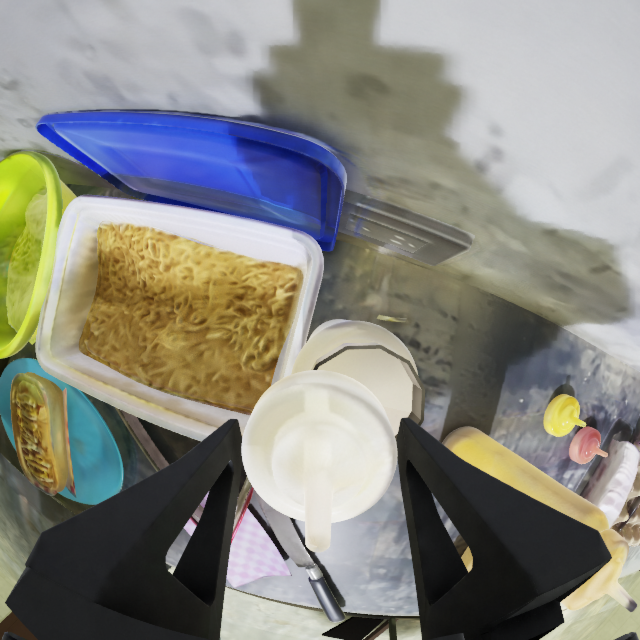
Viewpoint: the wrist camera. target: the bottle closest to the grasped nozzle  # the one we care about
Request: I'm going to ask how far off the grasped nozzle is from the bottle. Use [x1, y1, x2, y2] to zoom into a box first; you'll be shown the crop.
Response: [130, 260, 510, 640]
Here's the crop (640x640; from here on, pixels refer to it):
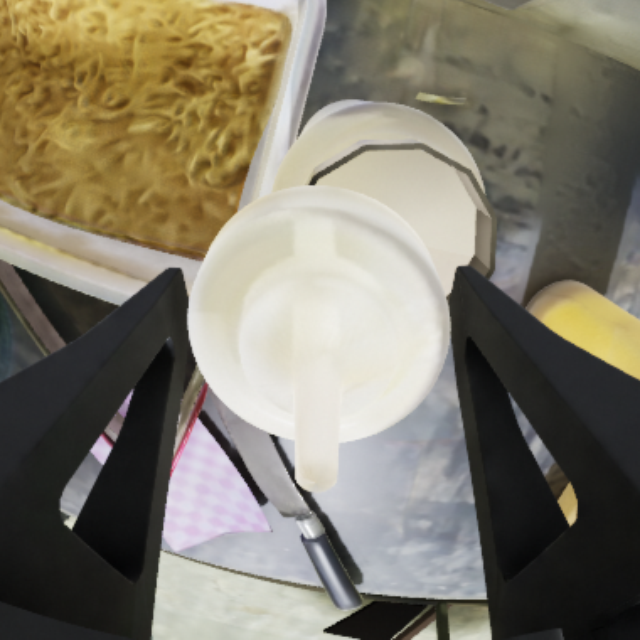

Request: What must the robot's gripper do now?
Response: Tilt the grasped nozzle's tail end 5.4° to the near side, pivoting on its leading end. Move the grasped nozzle 18.8 mm right and 8.0 mm to the near side. Then slide it straight on.
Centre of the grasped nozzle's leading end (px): (319, 305)
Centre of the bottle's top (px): (394, 250)
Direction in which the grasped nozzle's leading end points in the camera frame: [0.01, -0.10, 0.99]
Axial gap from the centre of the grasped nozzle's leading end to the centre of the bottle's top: 4.7 mm
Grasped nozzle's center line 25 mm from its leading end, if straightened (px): (318, 356)
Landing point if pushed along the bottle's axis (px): (319, 297)
